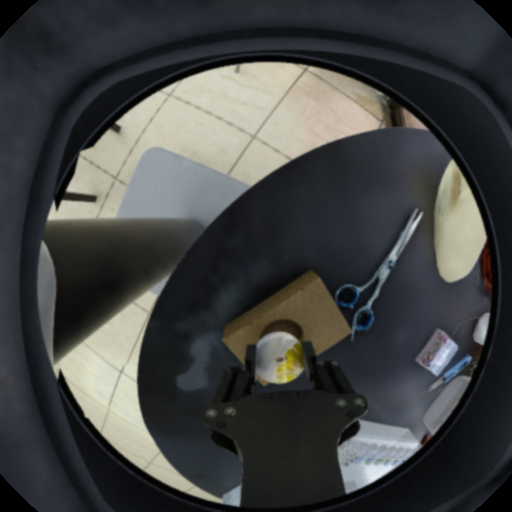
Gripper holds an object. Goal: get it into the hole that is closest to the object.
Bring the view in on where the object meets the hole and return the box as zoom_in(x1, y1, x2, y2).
zoom_in(220, 290, 320, 390)
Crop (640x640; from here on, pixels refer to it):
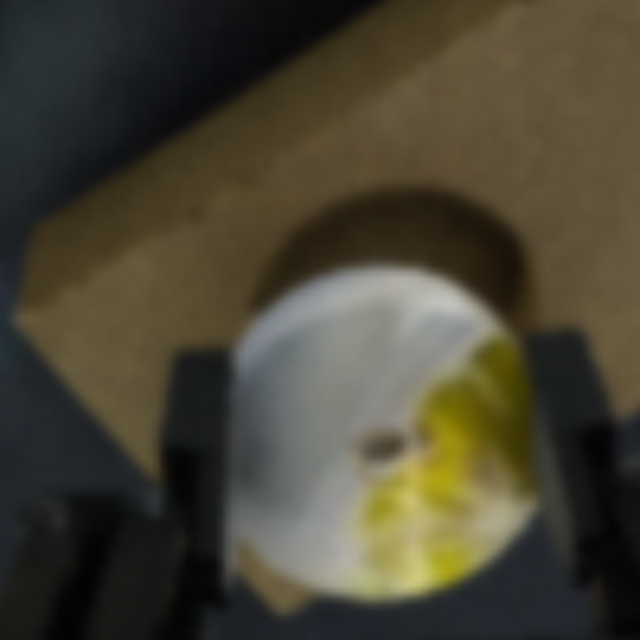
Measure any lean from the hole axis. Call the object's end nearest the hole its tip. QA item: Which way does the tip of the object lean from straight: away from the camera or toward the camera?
The tip leans 15° away from the camera.
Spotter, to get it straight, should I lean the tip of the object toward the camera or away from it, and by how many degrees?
Toward the camera, 15°
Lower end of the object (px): (375, 410)
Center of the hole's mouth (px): (397, 315)
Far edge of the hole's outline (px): (424, 430)
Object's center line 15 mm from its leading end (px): (382, 448)
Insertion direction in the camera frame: [-0.03, -0.15, 0.99]
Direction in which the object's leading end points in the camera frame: [0.04, 0.10, 0.99]
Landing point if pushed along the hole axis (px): (360, 338)
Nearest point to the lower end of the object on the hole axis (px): (416, 386)
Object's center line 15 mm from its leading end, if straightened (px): (389, 474)
